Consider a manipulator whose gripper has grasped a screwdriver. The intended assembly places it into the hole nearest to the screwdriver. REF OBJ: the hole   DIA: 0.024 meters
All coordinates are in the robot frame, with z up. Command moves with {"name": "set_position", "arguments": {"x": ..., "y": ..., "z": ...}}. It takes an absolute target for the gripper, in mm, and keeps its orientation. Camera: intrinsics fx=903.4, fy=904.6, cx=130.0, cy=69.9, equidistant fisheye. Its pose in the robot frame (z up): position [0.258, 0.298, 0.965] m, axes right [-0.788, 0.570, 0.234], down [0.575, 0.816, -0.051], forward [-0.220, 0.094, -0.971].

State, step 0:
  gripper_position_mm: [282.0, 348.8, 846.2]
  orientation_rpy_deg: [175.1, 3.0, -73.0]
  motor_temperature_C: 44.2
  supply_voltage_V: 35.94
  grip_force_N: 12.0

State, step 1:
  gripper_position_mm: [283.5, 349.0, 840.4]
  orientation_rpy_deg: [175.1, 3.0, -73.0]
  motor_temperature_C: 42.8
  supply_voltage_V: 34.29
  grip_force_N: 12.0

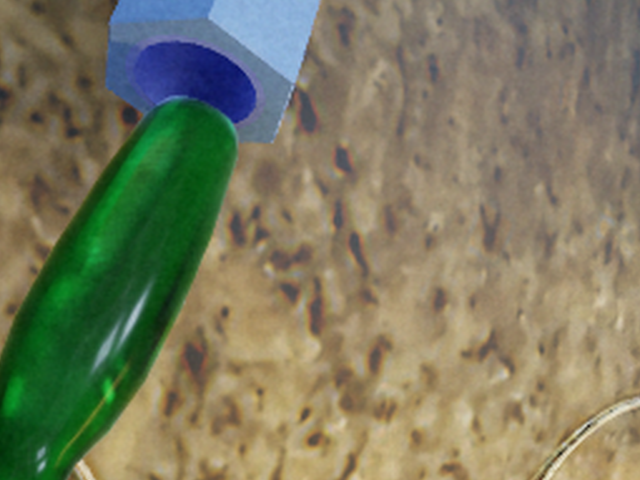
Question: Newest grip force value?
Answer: 12.0 N
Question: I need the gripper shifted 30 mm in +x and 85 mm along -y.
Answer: {"name": "set_position", "arguments": {"x": 313.5, "y": 264.0, "z": 840.4}}
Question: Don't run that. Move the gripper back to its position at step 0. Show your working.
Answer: Now at [283.5, 349.0, 840.4]
Move by [-1.5, -0.2, 5.8]
x: 283.5 - 1.5 = 282.0
y: 349.0 - 0.2 = 348.8
z: 840.4 + 5.8 = 846.2
Final answer: {"name": "set_position", "arguments": {"x": 282.0, "y": 348.8, "z": 846.2}}
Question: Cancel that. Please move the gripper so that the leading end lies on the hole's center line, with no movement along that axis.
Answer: {"name": "set_position", "arguments": {"x": 285.1, "y": 346.2, "z": 839.8}}
